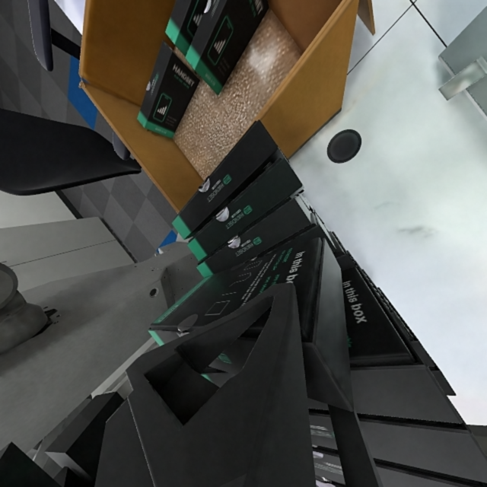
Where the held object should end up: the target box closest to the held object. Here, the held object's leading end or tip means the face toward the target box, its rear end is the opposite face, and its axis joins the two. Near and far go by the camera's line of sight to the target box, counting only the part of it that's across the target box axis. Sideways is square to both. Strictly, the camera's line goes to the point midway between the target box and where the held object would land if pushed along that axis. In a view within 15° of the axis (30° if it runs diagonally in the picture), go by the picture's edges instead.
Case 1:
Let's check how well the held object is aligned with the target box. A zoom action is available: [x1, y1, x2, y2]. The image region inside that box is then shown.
[180, 130, 400, 350]
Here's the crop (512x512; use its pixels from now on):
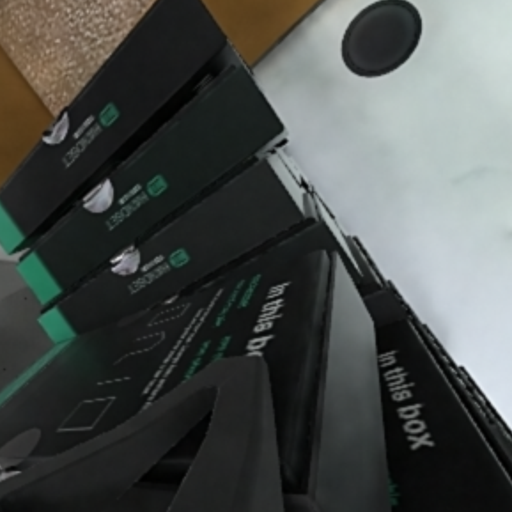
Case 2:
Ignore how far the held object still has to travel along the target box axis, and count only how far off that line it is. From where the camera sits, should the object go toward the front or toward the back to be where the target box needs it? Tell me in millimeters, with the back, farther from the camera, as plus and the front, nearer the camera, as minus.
+2.1 mm
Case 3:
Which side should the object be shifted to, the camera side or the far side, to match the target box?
The far side, 2.1 mm.
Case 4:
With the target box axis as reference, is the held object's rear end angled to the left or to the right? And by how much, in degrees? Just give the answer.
2 degrees left
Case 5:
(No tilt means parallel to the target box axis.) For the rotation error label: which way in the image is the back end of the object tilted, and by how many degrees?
Left, 2°
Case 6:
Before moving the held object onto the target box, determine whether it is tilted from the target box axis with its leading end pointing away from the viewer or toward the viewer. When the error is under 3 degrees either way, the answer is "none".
Toward
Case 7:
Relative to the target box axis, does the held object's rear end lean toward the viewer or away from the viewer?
Away
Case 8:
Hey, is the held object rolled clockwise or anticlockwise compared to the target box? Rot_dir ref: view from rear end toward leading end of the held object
Clockwise
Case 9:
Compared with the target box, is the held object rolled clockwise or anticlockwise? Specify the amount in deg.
6 degrees clockwise
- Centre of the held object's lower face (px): (170, 333)
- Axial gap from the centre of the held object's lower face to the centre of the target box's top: 16.1 mm
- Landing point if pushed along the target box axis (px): (178, 321)
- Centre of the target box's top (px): (185, 328)
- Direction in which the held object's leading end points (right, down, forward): [0.47, -0.41, 0.78]
